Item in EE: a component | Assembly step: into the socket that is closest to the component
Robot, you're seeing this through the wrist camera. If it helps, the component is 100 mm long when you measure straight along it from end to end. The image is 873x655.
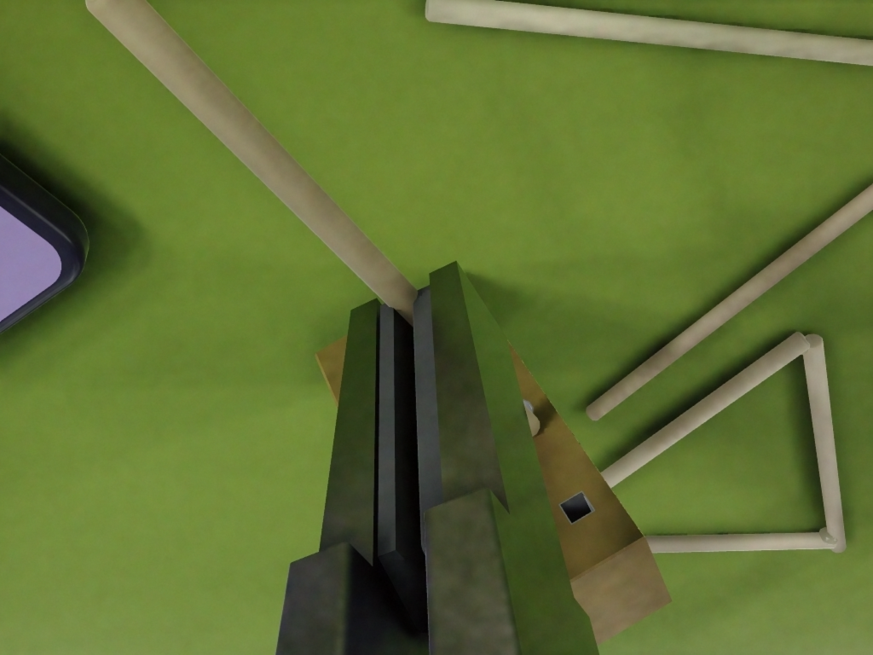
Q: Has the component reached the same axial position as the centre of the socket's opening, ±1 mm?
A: yes

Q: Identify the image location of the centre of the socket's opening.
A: (516, 413)

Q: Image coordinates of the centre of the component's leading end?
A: (529, 427)

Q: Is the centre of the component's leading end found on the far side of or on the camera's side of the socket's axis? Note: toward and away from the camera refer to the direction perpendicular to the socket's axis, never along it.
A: camera's side

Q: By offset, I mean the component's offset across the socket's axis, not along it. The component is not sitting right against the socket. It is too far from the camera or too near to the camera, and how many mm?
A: Too near to the camera, by 4.7 mm.

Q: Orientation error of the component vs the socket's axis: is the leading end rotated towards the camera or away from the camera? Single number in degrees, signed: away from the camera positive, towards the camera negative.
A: 9

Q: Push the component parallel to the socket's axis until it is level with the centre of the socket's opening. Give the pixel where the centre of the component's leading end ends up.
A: (530, 430)

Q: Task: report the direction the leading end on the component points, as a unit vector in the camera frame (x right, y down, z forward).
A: [0.44, 0.46, 0.77]

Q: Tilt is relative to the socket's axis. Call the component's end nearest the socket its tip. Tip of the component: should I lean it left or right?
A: Left.

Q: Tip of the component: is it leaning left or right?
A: Right.
